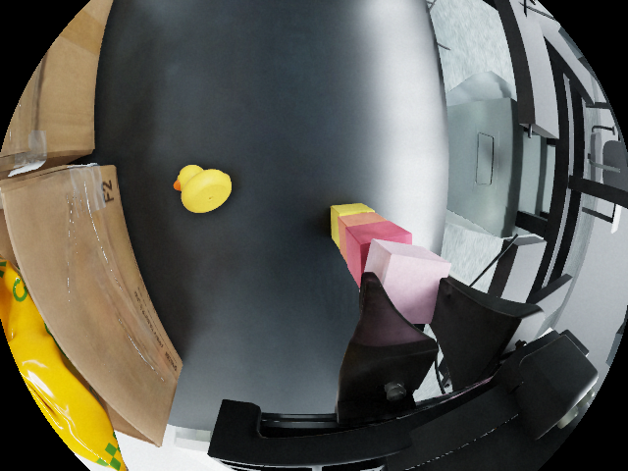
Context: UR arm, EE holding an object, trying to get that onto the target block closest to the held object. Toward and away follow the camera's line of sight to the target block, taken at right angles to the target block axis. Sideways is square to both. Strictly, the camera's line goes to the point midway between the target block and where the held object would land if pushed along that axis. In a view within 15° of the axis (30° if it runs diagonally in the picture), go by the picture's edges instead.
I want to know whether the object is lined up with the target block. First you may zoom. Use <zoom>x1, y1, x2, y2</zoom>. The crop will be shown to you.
<zoom>320, 220, 450, 350</zoom>
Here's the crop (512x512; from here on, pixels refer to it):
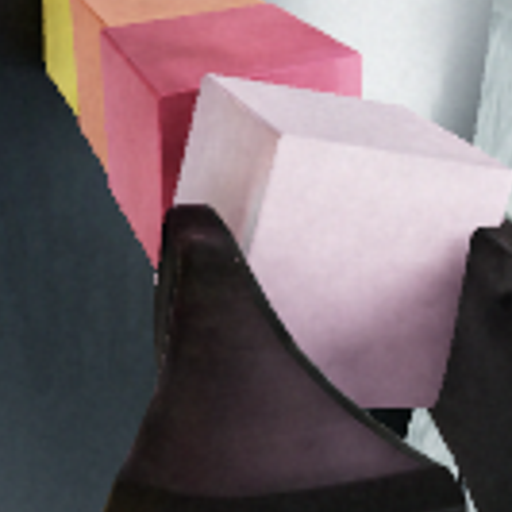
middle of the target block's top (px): (265, 172)
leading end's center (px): (282, 196)
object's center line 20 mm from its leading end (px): (329, 245)
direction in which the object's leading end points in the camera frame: [-0.01, -0.19, 0.98]
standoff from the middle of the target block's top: 7.9 mm
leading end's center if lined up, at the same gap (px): (286, 194)
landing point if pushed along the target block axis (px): (261, 174)
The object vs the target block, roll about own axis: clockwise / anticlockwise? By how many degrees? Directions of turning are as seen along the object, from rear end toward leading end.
clockwise, 16°
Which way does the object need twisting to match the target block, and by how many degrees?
Counterclockwise, 16°
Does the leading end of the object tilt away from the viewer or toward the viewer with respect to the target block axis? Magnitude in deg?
away, 11°
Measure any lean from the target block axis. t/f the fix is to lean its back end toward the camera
false
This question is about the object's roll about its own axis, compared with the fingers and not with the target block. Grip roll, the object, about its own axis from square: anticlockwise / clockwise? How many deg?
clockwise, 10°
